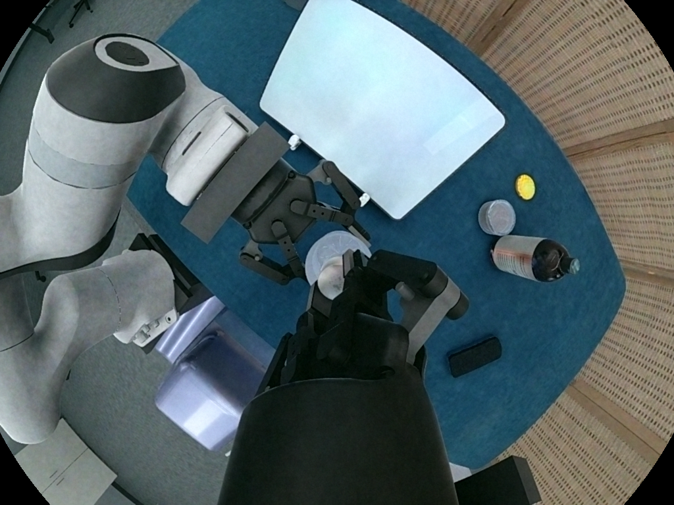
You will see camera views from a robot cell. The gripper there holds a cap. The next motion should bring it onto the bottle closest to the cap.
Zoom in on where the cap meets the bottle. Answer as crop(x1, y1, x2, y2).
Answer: crop(270, 230, 370, 330)
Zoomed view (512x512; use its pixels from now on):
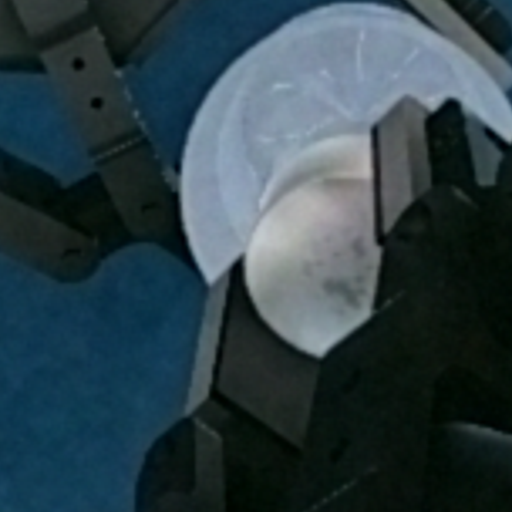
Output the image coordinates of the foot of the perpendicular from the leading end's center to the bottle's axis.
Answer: [356, 227]
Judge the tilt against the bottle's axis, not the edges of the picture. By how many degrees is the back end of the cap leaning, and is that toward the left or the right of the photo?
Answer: 4°, toward the left.
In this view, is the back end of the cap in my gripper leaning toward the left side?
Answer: Yes
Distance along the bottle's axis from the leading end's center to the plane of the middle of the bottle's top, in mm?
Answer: Can't tell exactly from nearly end-on: about 0 to 22 mm. A look from the side would settle it.
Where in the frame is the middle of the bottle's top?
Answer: [356, 218]
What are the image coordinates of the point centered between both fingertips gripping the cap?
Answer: [358, 249]
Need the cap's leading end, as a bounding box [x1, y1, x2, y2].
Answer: [258, 134, 457, 314]
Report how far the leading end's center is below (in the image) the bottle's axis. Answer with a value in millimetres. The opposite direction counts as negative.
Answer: 0
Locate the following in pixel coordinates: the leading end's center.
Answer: [357, 227]
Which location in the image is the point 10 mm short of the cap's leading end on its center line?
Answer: [352, 257]
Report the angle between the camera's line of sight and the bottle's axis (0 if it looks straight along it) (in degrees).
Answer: 10
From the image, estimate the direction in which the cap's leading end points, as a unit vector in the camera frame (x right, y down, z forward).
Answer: [0.08, -0.36, 0.93]
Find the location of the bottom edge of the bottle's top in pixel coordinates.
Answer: [356, 315]
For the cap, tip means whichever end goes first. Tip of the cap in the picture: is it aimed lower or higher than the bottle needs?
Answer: higher
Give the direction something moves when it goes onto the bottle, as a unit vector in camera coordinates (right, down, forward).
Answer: [0.01, -0.10, 0.99]
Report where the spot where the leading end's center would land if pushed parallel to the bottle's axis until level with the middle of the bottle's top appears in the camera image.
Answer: [357, 218]
